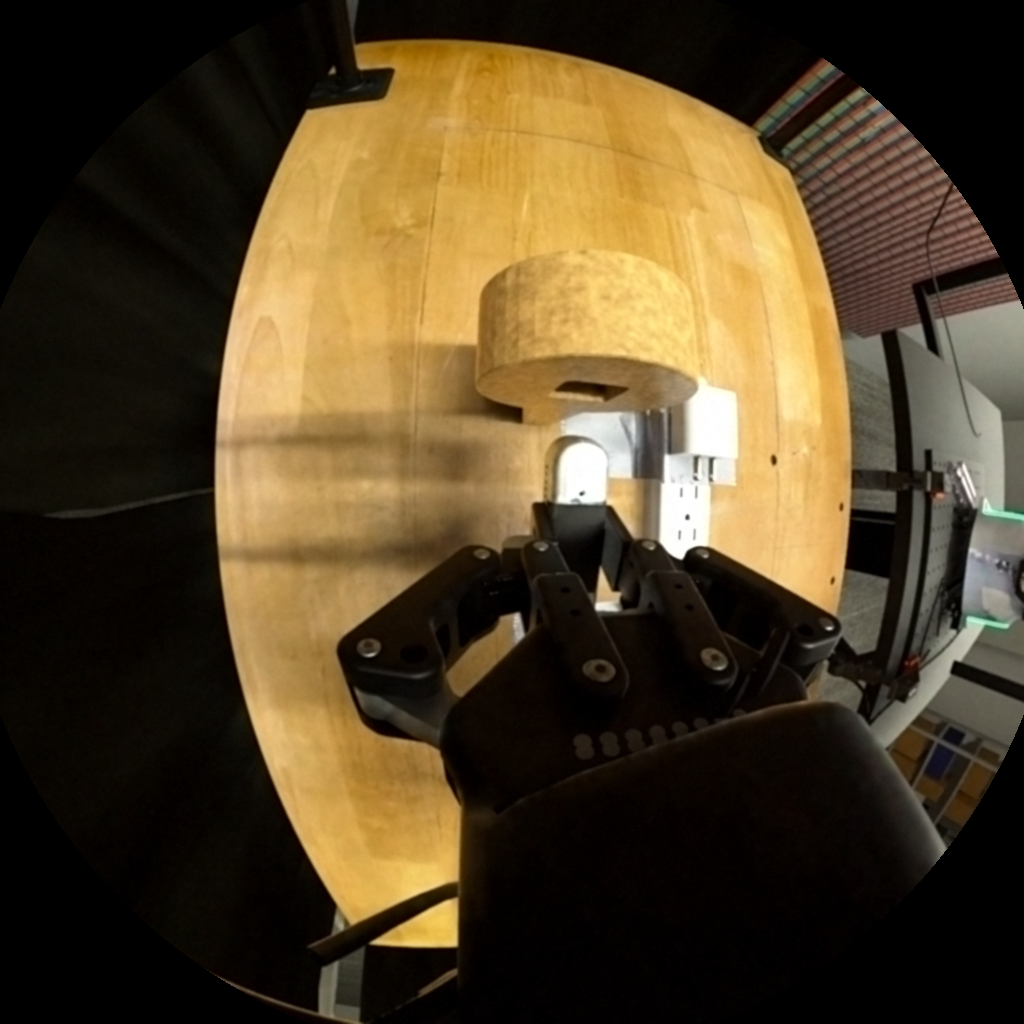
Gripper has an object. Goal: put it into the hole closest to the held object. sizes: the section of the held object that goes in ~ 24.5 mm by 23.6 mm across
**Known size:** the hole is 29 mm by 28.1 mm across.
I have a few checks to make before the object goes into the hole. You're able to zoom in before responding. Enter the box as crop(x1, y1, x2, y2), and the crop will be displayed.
crop(460, 260, 810, 610)
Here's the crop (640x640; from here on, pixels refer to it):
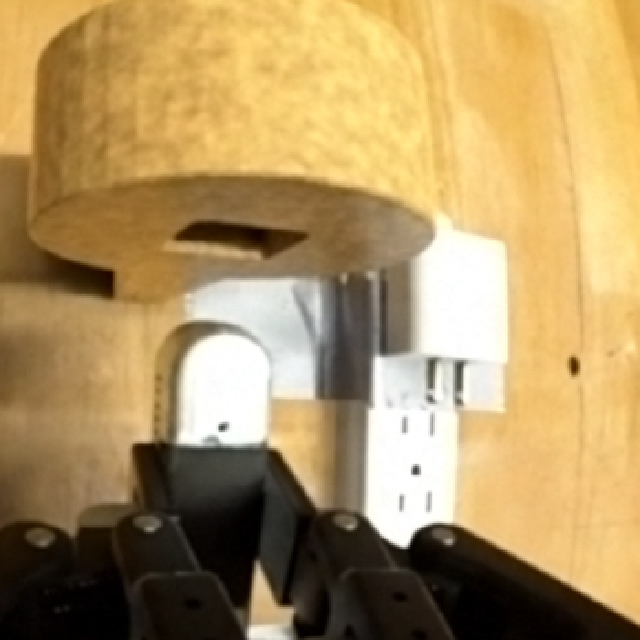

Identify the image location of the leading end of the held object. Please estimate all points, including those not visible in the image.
(214, 320)

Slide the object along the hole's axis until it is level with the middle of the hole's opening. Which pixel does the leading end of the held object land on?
(214, 241)

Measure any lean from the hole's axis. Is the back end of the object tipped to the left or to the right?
left

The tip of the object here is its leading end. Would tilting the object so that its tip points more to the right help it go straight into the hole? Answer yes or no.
no

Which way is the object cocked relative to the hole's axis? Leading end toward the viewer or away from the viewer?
Toward

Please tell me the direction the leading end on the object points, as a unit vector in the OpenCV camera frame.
[0.03, -0.97, -0.23]

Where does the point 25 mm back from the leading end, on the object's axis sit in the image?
(208, 430)

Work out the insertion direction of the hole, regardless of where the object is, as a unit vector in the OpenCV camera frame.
[0.02, -1.00, -0.07]

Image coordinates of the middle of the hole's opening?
(233, 241)

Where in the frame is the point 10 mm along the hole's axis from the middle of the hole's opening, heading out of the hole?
(234, 284)

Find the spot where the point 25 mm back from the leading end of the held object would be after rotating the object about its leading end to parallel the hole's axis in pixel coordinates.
(212, 432)
